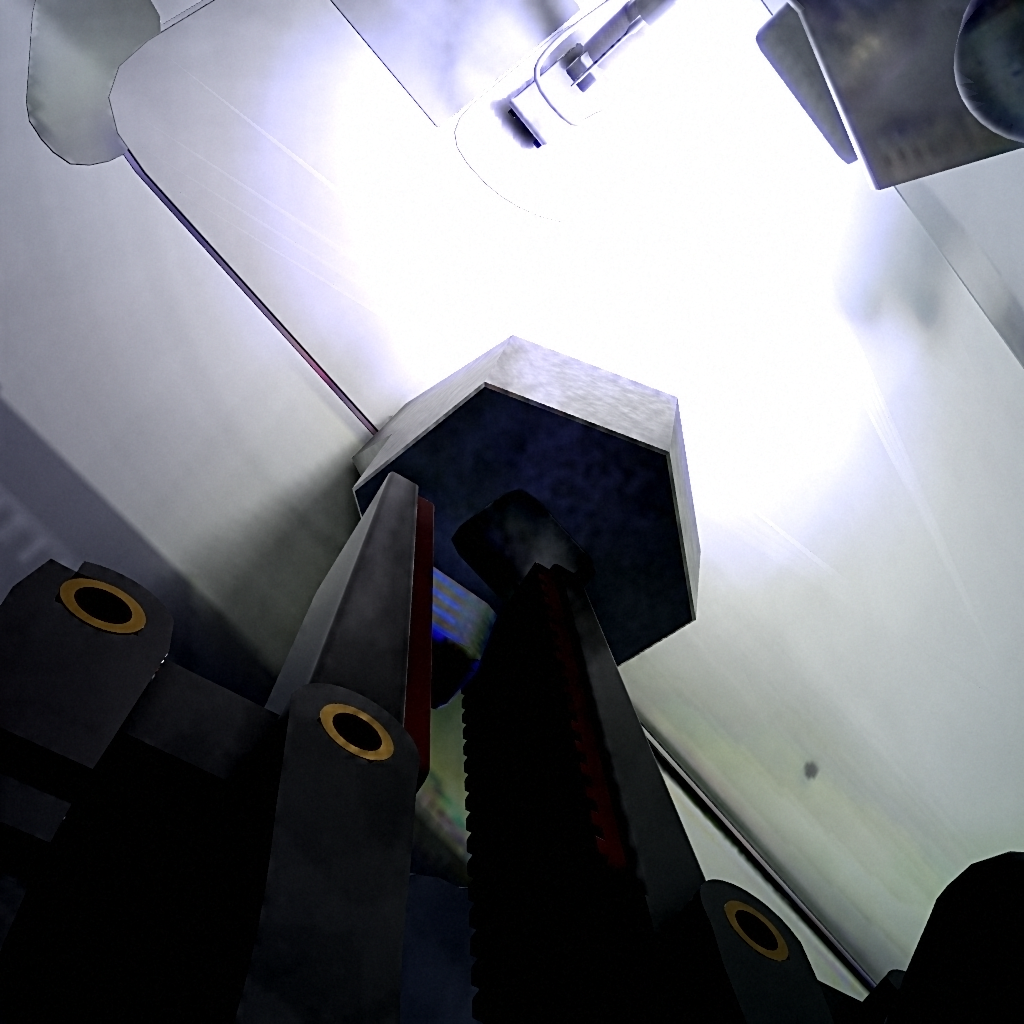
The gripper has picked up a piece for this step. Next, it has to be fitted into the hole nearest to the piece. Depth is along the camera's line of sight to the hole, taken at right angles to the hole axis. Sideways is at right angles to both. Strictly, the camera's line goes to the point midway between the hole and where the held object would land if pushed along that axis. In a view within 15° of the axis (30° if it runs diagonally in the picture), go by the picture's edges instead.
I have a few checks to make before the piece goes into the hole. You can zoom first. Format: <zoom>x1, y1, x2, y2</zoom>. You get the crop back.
<zoom>240, 300, 720, 780</zoom>
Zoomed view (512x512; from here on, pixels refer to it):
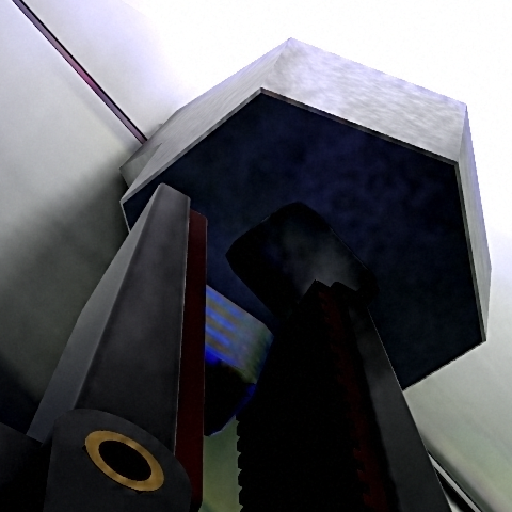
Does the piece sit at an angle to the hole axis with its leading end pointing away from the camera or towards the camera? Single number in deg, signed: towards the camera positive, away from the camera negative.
1
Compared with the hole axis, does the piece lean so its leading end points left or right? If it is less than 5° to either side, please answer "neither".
neither
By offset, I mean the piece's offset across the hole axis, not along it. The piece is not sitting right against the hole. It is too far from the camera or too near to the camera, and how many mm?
Too far from the camera, by 3.7 mm.
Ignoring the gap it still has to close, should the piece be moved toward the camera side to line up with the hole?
Yes
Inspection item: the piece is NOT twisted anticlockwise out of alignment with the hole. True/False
False
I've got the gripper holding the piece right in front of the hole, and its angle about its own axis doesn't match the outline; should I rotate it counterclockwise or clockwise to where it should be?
Rotate it 14° clockwise.
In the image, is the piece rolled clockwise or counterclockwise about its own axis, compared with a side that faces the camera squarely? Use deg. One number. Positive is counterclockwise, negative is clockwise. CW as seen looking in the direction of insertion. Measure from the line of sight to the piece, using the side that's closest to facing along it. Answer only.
-11
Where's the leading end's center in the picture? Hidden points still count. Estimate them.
(209, 328)
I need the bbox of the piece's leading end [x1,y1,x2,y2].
[137, 263, 283, 389]
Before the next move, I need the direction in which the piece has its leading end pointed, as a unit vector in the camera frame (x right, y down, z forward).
[0.20, -0.46, 0.86]
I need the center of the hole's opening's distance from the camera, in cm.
18.1 cm
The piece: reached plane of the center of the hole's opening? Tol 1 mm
No
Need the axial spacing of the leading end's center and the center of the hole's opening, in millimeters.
18.0 mm
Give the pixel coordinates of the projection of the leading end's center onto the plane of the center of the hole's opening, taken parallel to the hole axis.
(237, 267)
